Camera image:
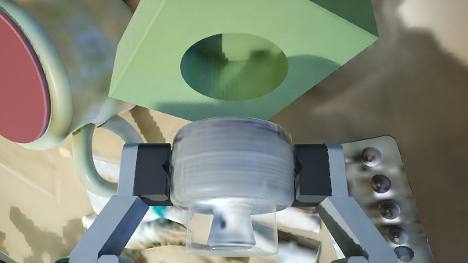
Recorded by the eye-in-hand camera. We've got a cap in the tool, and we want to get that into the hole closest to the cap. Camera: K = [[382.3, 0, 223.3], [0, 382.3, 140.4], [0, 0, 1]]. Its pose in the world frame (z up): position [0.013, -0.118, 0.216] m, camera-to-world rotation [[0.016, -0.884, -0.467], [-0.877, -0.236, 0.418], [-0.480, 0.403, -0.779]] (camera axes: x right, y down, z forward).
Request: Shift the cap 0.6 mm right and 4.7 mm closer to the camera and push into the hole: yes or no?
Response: No. That move goes the wrong way. Tilt the cap's rear end 7° closer to the camera, pivoting on its leading end. Move the cap 0.6 mm right and 4.7 mm farther from the camera. Then guide it straight in.

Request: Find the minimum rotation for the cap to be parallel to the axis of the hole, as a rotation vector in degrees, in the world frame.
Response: [0, 7, 3]

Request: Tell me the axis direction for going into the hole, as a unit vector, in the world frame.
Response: [0.57, 0.39, -0.73]

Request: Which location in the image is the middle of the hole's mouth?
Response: (234, 71)

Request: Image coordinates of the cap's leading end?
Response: (232, 139)

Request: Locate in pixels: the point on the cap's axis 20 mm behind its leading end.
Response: (231, 197)

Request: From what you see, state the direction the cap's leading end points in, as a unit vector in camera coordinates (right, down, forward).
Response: [0.01, -0.94, 0.35]

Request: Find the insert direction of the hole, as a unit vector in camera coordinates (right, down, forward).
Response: [0.02, -0.89, 0.46]

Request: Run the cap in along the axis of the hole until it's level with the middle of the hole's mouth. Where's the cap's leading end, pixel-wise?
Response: (232, 63)

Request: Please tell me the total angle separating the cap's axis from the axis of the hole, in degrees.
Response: 7
